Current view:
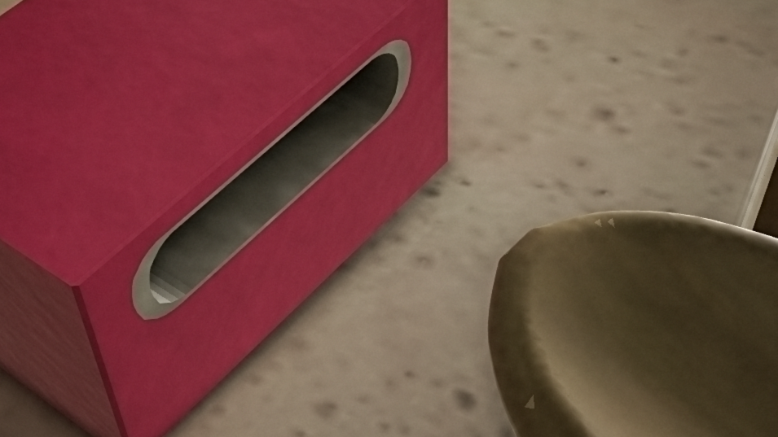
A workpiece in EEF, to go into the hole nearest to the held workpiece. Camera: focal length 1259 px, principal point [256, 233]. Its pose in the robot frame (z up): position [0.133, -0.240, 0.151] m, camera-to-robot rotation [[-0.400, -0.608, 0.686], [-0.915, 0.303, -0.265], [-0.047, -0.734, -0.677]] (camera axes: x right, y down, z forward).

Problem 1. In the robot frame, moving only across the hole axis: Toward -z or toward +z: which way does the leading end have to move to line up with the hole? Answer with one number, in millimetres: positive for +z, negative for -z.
3.2
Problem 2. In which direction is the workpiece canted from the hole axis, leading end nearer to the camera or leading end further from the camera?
Nearer
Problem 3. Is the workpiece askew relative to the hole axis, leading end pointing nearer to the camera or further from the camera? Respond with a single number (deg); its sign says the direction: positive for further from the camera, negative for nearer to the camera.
-8
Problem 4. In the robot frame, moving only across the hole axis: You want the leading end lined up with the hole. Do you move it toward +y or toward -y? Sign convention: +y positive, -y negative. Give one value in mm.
9.2
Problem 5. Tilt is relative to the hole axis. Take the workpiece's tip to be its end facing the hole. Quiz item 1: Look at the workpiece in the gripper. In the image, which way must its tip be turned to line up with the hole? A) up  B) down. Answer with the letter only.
B
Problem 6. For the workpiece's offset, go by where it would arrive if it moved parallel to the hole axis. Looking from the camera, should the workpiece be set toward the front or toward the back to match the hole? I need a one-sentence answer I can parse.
It should be set toward the front.
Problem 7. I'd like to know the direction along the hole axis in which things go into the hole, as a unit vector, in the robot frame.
[0.91, 0.42, 0.00]
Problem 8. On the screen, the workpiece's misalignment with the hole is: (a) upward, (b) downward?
(a) upward
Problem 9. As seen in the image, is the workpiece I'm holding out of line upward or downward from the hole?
upward
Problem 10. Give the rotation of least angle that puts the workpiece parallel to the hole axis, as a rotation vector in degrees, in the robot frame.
[-5, 10, 1]
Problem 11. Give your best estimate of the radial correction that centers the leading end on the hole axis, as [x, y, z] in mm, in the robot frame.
[-4.2, 9.2, 3.2]
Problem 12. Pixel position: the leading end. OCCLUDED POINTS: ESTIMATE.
[511, 249]
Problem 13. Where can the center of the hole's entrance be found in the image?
[283, 172]
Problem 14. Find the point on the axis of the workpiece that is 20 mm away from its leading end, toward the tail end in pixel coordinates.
[633, 336]
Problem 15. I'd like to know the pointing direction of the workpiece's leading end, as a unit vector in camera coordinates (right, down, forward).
[-0.72, -0.57, 0.38]
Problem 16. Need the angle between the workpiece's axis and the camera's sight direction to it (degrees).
77
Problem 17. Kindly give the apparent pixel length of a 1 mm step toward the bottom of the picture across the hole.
6.9
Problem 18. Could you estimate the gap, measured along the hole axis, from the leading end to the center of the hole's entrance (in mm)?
32.9
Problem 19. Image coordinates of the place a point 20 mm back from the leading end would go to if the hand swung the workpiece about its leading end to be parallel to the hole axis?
[642, 315]
